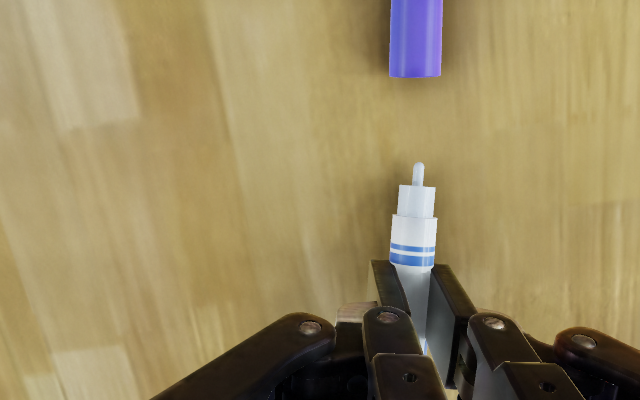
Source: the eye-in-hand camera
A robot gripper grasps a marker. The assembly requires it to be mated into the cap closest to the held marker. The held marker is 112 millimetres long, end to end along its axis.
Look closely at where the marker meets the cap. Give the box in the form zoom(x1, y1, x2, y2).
zoom(240, 0, 560, 320)
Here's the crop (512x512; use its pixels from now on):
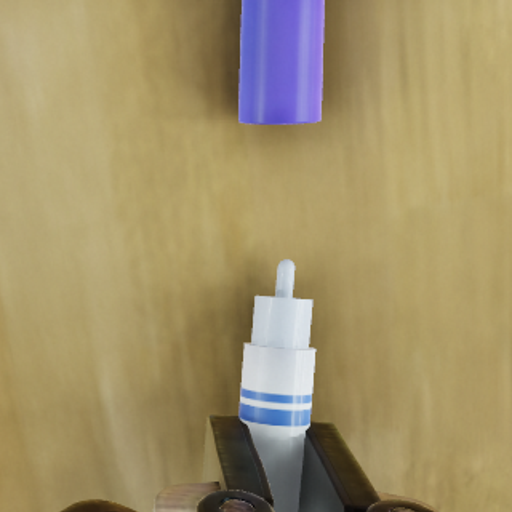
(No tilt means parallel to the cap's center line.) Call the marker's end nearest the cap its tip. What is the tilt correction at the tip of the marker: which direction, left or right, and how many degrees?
Left, 3°
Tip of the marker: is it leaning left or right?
Right.
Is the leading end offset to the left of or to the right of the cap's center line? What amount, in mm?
Right, 2.2 mm
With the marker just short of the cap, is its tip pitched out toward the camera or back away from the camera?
Back away from the camera
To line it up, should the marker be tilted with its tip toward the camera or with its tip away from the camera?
Tilt it 15° with its tip toward the camera.
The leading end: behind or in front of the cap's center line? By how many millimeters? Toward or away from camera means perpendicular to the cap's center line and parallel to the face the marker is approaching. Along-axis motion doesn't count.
Can't tell exactly from this view: somewhere between 8.0 mm in front and 10.0 mm behind. I'd look again from closer, or from another side.
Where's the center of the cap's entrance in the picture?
x=279, y=121
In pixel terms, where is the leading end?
x=287, y=259
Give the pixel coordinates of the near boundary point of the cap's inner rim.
x=279, y=124
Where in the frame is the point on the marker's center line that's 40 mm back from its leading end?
x=271, y=457
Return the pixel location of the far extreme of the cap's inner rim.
x=279, y=119
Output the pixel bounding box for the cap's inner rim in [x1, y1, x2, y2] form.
[244, 119, 314, 124]
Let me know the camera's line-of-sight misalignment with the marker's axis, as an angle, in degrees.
88°
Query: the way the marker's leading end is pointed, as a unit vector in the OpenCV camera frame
[0.07, -1.00, -0.05]
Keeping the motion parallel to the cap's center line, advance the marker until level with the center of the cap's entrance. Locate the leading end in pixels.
x=291, y=120
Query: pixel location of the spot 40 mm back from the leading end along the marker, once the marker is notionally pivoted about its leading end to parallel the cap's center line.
x=281, y=442
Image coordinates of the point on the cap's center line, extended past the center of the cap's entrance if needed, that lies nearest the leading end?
x=275, y=263
